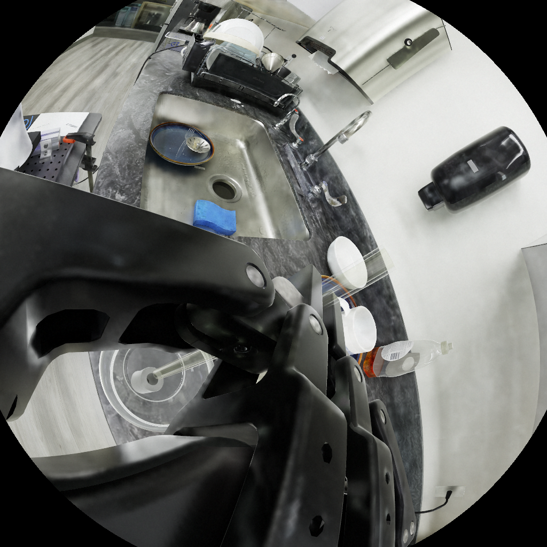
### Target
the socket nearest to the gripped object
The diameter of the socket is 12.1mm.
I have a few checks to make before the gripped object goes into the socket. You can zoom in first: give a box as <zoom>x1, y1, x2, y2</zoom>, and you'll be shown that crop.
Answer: <zoom>110, 330, 210, 430</zoom>
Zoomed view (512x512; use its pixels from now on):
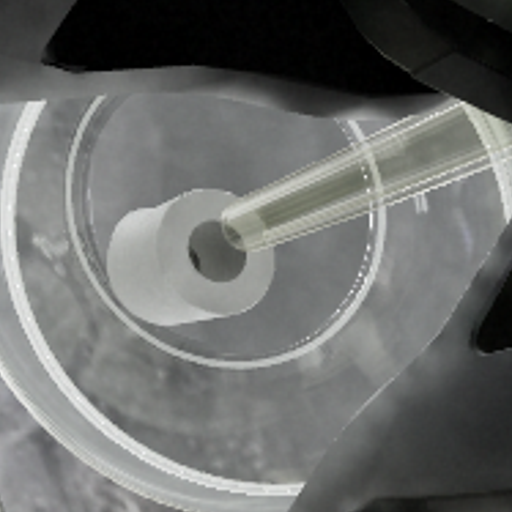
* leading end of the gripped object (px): (245, 226)
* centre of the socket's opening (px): (217, 251)
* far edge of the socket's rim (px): (243, 242)
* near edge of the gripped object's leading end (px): (222, 233)
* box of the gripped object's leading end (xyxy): [220, 200, 269, 252]
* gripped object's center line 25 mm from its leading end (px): (290, 207)
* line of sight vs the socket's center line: 21°
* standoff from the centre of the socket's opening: 0.0012 m
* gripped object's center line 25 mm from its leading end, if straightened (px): (295, 207)
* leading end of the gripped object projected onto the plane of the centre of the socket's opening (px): (243, 226)

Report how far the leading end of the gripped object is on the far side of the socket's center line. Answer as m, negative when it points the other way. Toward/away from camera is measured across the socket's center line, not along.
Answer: +0.0072

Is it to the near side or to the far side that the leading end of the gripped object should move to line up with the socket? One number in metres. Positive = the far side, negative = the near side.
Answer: -0.0072

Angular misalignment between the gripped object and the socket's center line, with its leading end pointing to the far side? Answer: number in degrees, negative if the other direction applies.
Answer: +2

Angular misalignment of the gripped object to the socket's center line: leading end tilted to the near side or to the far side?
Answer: far side

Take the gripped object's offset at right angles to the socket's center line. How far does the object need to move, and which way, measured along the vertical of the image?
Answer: 2.8 mm toward the bottom

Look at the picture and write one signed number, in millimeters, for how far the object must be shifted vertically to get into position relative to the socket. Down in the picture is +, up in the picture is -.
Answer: +2.8 mm
